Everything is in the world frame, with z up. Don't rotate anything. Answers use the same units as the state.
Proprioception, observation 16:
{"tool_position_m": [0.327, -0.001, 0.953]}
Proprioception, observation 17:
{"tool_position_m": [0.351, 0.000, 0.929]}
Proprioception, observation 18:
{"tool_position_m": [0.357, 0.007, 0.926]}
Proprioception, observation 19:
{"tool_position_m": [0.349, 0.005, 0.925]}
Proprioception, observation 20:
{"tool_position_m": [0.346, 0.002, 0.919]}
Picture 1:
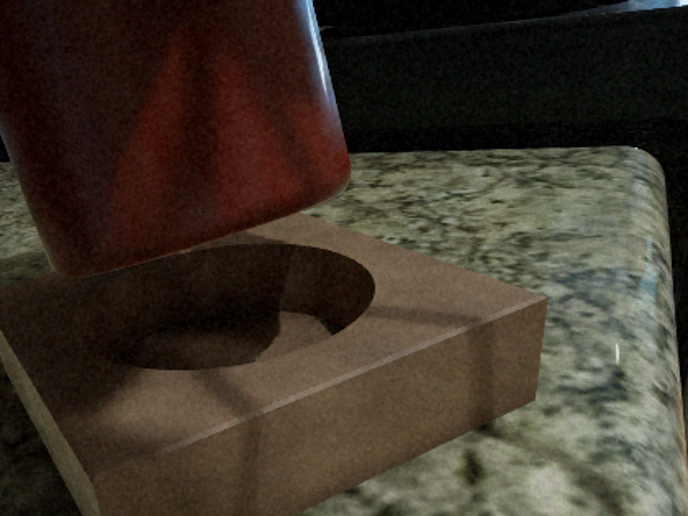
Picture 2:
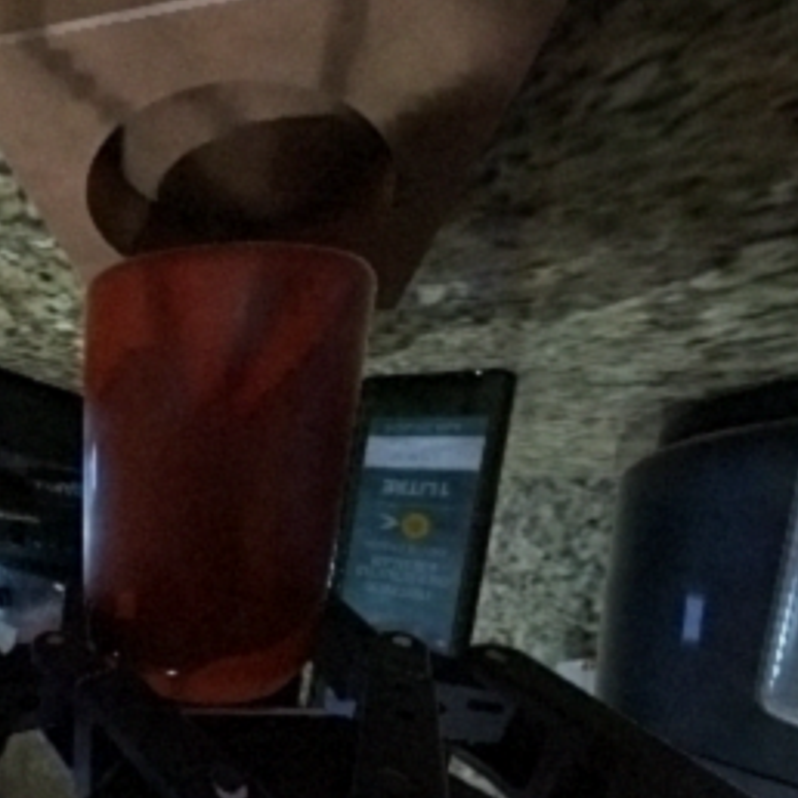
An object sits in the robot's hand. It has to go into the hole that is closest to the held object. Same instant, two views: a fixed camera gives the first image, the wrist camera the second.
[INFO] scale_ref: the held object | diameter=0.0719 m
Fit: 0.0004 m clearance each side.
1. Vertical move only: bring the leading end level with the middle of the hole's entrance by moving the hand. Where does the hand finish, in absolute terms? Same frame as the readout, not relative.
[0.346, 0.002, 0.905]
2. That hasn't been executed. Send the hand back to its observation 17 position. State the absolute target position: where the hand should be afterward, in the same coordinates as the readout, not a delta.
[0.351, 0.000, 0.929]
